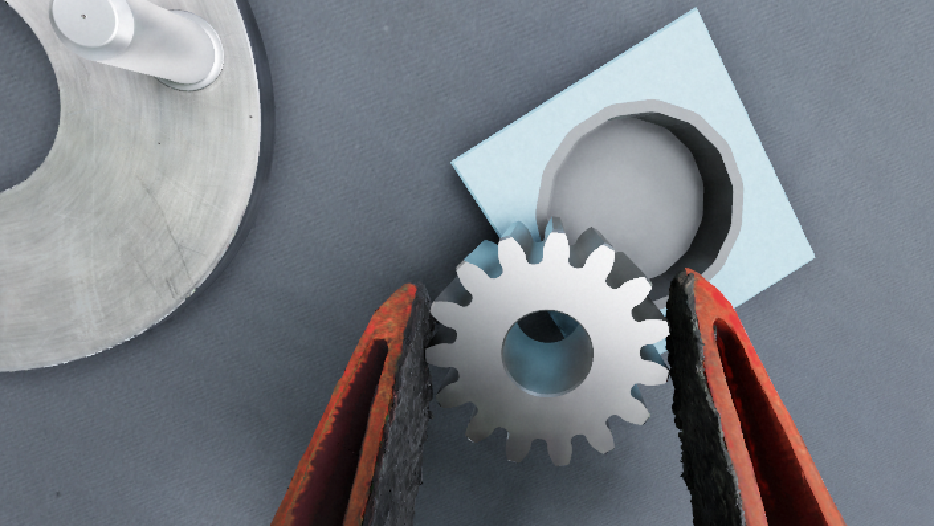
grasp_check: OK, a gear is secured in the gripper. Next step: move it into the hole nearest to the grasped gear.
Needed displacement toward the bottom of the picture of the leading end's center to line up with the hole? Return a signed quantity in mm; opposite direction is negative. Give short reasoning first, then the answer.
Leading end at [547, 310], hole at [642, 211]
Gap along the axis ≈ 6.3 mm
Pushed straight in, it lands at [544, 301]
Its miss has a component of 88.4 px toward the bottom of the picture
Scale that way ≈ 4.12 px/mm
Offset = 88.4 / 4.12 = 21.5 mm
=> -21.5

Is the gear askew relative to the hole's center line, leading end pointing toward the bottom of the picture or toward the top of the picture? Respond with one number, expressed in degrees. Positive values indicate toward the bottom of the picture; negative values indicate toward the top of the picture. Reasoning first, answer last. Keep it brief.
Leading end at [547, 310]
20 mm back along its center line: [547, 343]
If it were straight, that would be at [561, 346]
The difference has a component of 3.7 px toward the top of the picture
At about 5.19 px/mm, that's 3.7 / 5.19 = 0.7 mm
Its back end leans asin(0.7 / 20) = 2° that way, so its leading end points toward the bottom of the picture
=> 2

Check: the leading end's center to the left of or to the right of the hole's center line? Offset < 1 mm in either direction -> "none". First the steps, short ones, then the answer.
Leading end at [547, 310], hole at [642, 211]
Gap along the axis ≈ 6.3 mm
Pushed straight in, it lands at [544, 301]
Its miss has a component of 95.9 px to the left
Scale that way ≈ 4.14 px/mm
Offset = 95.9 / 4.14 = 23.2 mm
=> left

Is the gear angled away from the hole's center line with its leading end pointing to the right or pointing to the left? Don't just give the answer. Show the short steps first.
Leading end at [547, 310]
20 mm back along its center line: [547, 343]
If it were straight, that would be at [561, 346]
The difference has a component of 14.2 px to the left
At about 5.47 px/mm, that's 14.2 / 5.47 = 2.6 mm
Its back end leans asin(2.6 / 20) = 7° that way, so its leading end points to the right
=> right

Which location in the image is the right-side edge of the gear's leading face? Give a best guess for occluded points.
[642, 310]

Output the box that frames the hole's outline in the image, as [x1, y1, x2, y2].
[547, 113, 732, 302]

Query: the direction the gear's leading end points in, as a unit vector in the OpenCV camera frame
[0.02, -0.15, 0.99]

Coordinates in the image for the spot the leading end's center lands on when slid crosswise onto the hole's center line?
[651, 214]

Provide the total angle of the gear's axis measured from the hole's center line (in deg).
8
